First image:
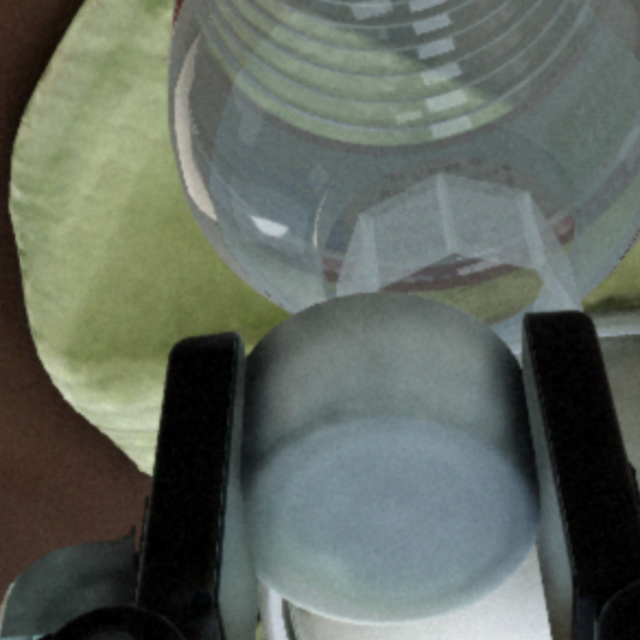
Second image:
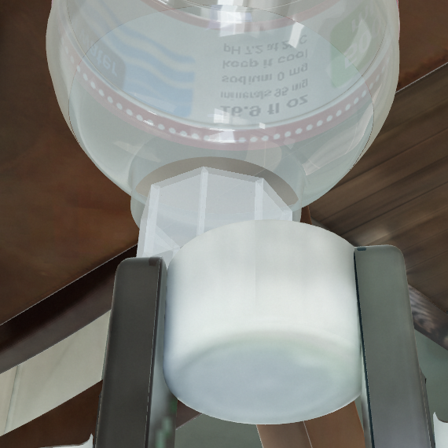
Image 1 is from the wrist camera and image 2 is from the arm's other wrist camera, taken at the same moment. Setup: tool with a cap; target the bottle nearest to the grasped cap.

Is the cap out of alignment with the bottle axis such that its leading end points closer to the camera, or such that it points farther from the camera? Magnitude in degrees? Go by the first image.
Closer, 1 deg

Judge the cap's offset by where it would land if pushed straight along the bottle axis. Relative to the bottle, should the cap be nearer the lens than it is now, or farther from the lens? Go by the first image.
Nearer

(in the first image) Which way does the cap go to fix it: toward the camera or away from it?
Toward the camera, 5 mm.

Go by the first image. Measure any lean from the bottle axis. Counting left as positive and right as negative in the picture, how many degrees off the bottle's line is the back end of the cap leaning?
2°
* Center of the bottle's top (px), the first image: x=464, y=341
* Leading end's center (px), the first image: x=378, y=408
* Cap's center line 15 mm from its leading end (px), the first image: x=384, y=511
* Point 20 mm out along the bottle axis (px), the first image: x=487, y=473
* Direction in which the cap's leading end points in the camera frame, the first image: [0.06, -0.58, 0.81]
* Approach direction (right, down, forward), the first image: [0.03, -0.57, 0.82]
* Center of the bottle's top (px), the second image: x=211, y=281
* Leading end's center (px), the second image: x=267, y=280
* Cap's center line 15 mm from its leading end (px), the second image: x=268, y=369
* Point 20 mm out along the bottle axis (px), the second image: x=203, y=399
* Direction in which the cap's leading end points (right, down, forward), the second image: [-0.03, -0.79, 0.61]
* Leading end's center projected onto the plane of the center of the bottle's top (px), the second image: x=268, y=261
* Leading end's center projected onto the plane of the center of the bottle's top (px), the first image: x=376, y=388
